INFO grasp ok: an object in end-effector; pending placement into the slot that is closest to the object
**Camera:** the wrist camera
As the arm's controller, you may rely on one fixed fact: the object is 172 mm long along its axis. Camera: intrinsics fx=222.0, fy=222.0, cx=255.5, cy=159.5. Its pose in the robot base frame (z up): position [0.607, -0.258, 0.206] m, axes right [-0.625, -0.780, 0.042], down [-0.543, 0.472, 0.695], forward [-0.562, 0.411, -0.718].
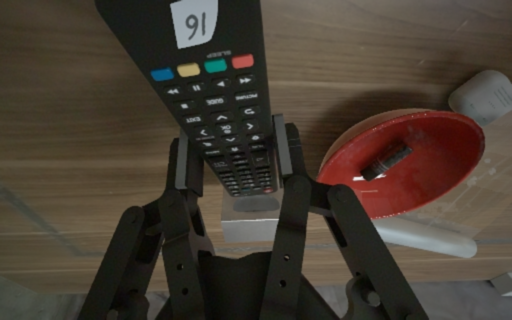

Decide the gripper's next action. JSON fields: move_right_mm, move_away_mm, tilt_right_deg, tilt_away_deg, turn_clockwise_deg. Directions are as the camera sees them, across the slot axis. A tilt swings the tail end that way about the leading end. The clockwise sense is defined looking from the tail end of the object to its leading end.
{"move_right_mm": 1.9, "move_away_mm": 0.2, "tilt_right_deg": 7, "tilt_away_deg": 16, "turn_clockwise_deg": 0}
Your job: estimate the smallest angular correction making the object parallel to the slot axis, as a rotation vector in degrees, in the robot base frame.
[10, 12, -8]
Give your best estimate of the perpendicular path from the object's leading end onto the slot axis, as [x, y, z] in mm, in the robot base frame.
[-1.2, -1.5, -0.1]
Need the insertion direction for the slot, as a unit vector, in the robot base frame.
[-0.78, 0.62, 0.00]
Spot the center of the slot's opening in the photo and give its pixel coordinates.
(256, 203)
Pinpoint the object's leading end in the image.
(254, 189)
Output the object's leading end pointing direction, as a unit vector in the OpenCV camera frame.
[0.13, 0.50, 0.86]
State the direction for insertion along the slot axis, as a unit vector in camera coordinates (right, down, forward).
[0.00, 0.72, 0.70]
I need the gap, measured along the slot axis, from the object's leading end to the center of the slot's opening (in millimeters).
22 mm
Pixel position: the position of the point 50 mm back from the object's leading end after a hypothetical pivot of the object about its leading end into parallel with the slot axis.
(253, 149)
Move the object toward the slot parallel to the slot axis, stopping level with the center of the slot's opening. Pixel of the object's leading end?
(254, 203)
